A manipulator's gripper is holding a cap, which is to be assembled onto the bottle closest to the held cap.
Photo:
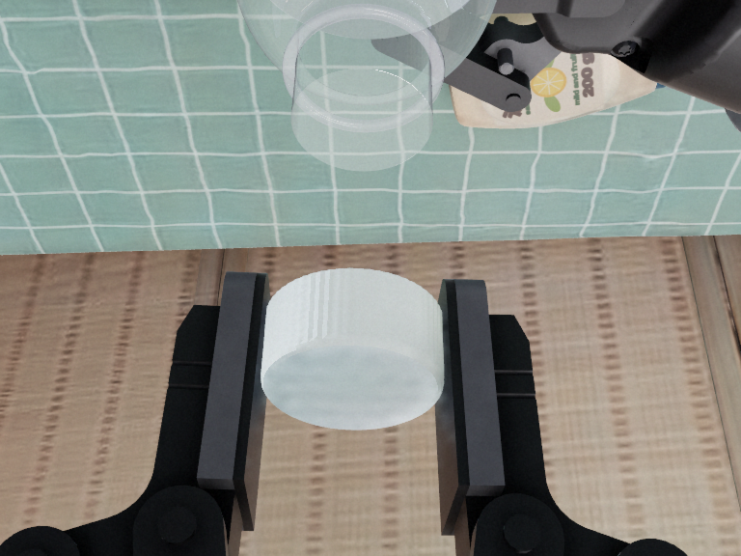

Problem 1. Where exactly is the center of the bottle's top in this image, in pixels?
[361, 124]
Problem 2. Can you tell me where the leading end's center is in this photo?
[354, 320]
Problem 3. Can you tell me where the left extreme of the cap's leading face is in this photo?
[265, 317]
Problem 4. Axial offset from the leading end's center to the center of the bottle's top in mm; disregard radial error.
35 mm
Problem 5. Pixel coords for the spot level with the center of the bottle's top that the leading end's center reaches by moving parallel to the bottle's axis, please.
[358, 168]
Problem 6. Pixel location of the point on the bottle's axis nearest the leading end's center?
[358, 279]
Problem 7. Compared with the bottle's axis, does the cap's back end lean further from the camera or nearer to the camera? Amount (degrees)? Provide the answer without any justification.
nearer, 1°
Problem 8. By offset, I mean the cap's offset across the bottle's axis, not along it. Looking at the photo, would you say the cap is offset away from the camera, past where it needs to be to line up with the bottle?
Yes
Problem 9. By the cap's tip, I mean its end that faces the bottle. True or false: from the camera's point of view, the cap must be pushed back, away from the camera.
False
